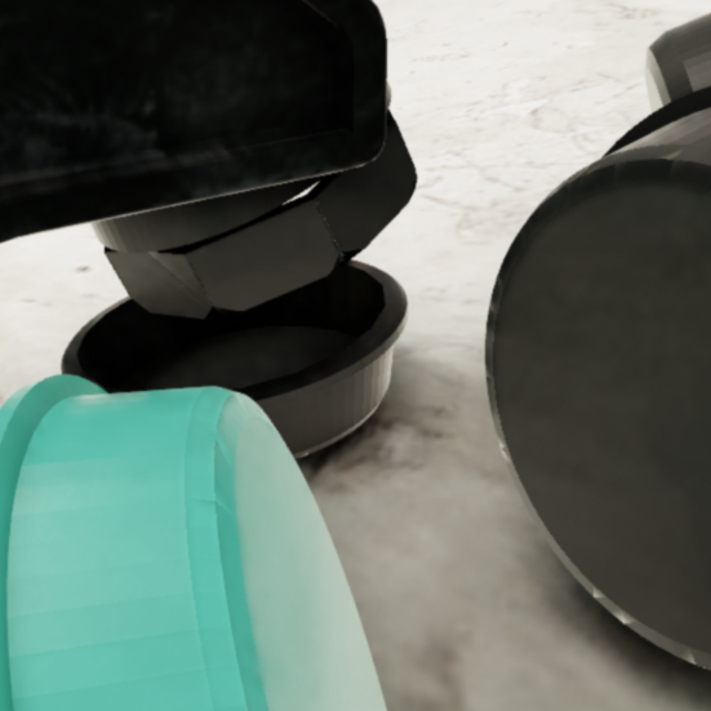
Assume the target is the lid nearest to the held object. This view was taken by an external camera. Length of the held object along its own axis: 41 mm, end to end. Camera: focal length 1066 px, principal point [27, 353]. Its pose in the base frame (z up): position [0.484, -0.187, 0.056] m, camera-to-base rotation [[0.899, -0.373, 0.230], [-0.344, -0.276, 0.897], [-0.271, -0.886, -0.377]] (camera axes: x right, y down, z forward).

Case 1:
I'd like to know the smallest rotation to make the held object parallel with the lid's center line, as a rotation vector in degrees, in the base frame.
[1, 15, 0]

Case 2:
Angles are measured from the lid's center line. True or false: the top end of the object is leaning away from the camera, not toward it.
False

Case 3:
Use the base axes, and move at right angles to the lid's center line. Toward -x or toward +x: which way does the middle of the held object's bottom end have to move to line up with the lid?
-x

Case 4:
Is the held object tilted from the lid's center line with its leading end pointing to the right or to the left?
right

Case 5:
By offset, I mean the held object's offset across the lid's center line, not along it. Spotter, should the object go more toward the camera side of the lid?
No

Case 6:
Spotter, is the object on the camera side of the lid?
Yes

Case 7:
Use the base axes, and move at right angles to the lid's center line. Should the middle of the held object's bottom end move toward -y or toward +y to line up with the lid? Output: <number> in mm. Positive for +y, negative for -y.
+4

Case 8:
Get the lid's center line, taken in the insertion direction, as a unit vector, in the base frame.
[0.00, 0.00, -1.00]
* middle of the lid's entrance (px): [225, 321]
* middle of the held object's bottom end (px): [269, 225]
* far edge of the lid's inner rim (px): [218, 268]
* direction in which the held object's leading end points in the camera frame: [0.50, 0.77, 0.41]
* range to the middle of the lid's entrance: 11.5 cm
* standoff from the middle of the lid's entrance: 10 mm
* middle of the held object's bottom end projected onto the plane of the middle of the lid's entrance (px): [286, 312]
